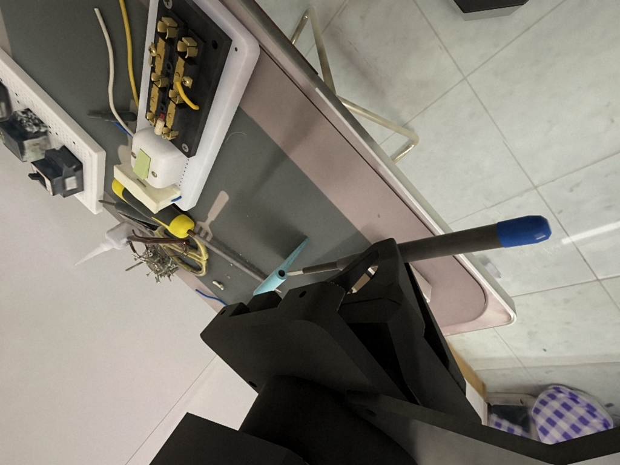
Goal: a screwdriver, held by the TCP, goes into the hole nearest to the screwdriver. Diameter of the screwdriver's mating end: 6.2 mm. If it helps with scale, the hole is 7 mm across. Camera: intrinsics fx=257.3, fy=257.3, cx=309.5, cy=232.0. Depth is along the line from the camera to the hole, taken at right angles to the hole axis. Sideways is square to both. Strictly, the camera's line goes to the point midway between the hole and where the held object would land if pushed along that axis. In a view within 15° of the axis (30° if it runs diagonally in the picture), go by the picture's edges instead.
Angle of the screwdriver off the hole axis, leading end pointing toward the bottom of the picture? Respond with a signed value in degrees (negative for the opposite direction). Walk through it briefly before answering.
Leading end at (286, 274)
50 mm back along its center line: (320, 267)
If it were straight, that would be at (313, 249)
The difference has a component of 18.2 px toward the bottom of the picture
At about 1.23 px/mm, that's 18.2 / 1.23 = 14.8 mm
Its rear end leans asin(14.8 / 50) = 17° that way, so its leading end points toward the top of the picture
So: -17

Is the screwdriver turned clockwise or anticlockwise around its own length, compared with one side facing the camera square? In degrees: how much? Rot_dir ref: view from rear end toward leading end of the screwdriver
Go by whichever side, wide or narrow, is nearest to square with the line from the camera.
Can't tell exactly from this view: somewhere between 8 deg anticlockwise and 51 deg anticlockwise. I'd look again from closer, or from another side.

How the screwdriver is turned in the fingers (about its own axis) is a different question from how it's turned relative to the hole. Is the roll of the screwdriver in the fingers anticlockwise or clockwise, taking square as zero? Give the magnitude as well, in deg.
Hard to tell from this view: probably between 31 deg clockwise and 12 deg anticlockwise. I'd look again from closer, or from another side.
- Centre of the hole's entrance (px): (281, 273)
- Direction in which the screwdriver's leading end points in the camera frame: [-0.62, 0.22, 0.75]
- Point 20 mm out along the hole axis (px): (291, 264)
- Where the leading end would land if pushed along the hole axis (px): (285, 275)
